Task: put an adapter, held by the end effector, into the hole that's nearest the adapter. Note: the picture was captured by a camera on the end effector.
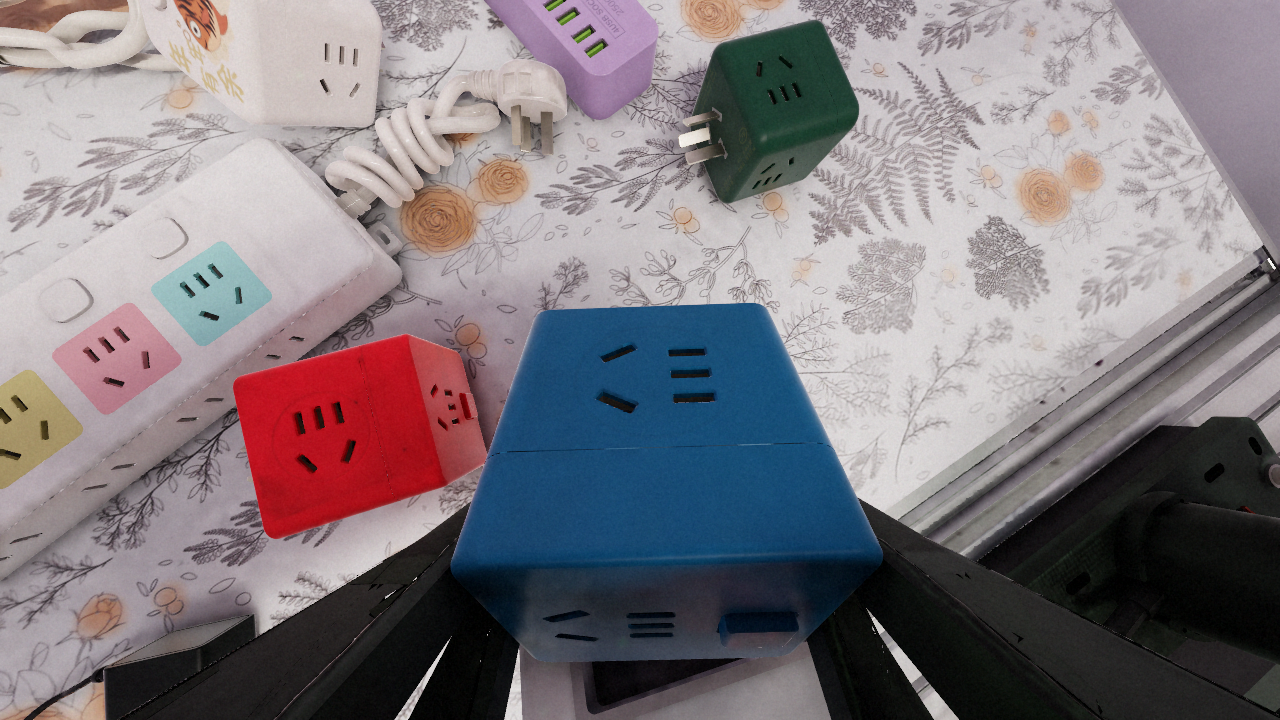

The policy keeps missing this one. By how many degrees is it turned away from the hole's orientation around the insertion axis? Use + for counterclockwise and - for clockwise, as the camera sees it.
-13°
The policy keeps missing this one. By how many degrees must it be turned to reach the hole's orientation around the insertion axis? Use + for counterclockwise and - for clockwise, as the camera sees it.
13°
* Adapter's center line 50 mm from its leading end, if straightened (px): [654, 465]
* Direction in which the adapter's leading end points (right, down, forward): [0.03, 0.75, 0.66]
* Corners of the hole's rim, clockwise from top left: [557, 475], [730, 429], [824, 635], [587, 716]
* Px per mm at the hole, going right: 3.3
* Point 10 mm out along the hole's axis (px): [674, 536]
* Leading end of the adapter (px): [656, 533]
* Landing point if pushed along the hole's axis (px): [657, 541]
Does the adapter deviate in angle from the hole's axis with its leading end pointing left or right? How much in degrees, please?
Left, 1°
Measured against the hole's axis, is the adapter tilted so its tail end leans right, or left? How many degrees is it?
Right, 1°
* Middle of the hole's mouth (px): [673, 544]
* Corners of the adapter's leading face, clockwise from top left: [572, 451], [733, 446], [784, 658], [542, 663]
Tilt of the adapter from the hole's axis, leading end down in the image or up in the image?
Down
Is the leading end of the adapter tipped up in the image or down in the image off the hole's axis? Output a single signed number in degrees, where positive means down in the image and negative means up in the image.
10
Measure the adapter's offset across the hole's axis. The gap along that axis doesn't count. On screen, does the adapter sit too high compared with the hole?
Yes
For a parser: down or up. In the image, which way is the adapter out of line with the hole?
up
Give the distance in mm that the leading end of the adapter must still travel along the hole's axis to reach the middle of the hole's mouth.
Unclear when looking along the axis: roughly 3 to 17 mm. A look from the side would settle it.
